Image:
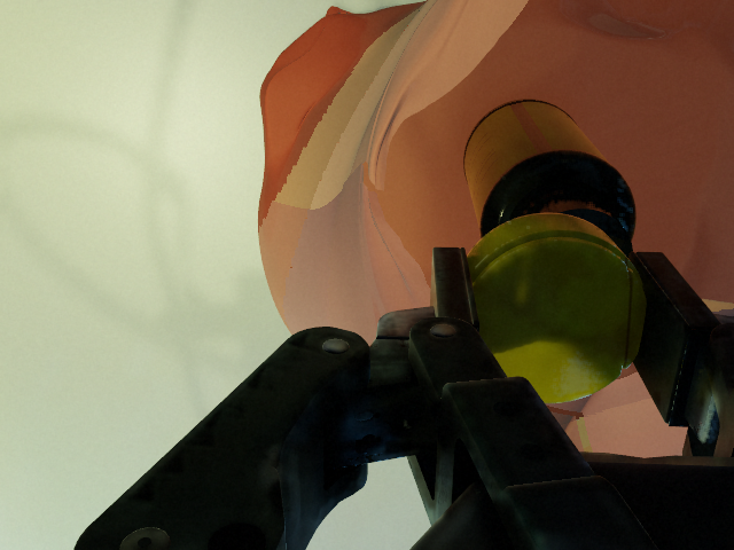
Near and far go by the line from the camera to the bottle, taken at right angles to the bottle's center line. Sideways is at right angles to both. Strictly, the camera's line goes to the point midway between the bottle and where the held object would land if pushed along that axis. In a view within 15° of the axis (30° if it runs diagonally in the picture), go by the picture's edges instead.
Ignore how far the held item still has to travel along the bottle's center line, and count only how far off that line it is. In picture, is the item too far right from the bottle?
No
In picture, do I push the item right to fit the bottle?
Yes
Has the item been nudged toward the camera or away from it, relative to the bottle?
Toward it
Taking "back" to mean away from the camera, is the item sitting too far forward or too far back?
too far forward
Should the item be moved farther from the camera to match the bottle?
Yes
